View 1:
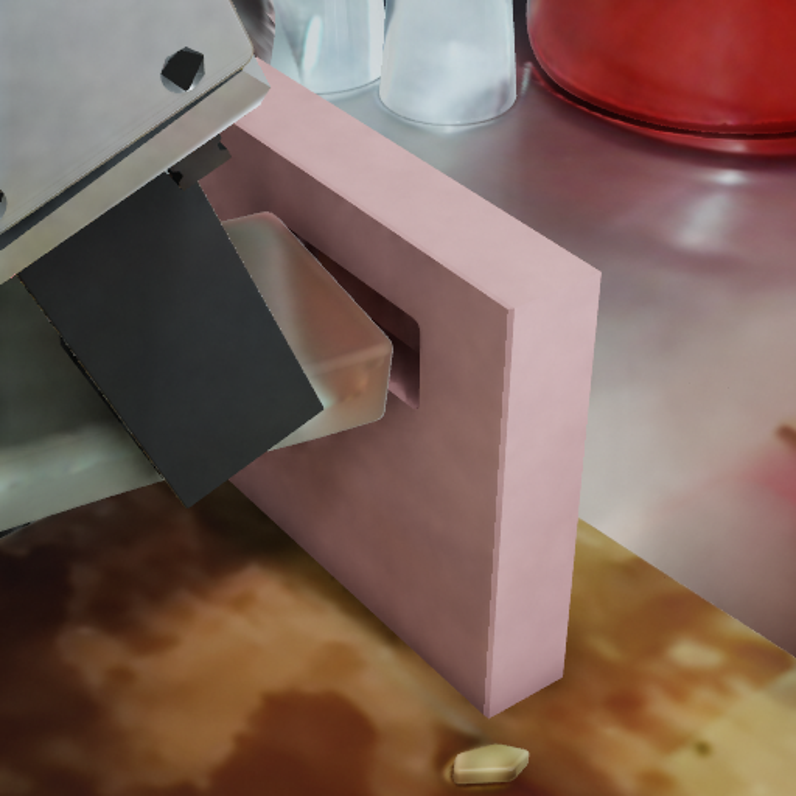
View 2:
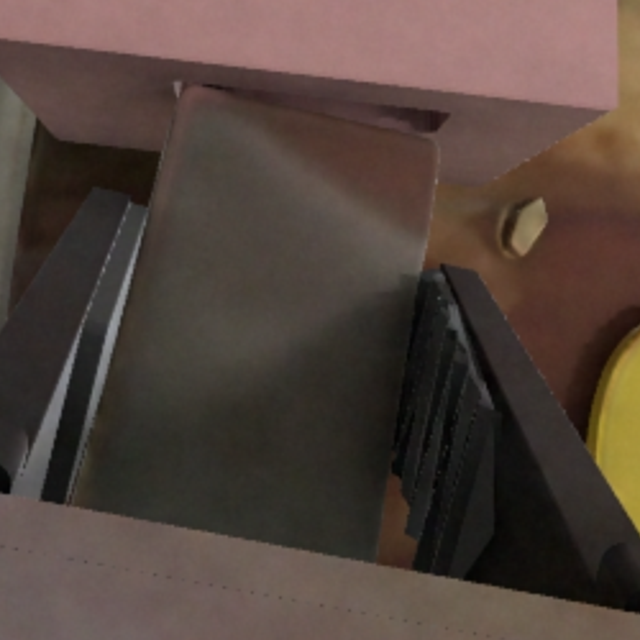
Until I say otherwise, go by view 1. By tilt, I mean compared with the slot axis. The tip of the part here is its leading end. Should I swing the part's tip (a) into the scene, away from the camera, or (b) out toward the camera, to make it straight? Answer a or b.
a

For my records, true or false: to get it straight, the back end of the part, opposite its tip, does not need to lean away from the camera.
True

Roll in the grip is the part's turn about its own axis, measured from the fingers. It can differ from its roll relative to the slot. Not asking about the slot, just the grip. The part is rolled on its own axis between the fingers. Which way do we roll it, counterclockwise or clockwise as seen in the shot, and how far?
Counterclockwise, 3°

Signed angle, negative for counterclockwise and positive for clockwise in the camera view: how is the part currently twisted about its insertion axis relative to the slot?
7°

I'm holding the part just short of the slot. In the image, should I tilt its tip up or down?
Up

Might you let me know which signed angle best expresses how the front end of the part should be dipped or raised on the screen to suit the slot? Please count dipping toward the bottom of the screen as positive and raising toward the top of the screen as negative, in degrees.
-6°
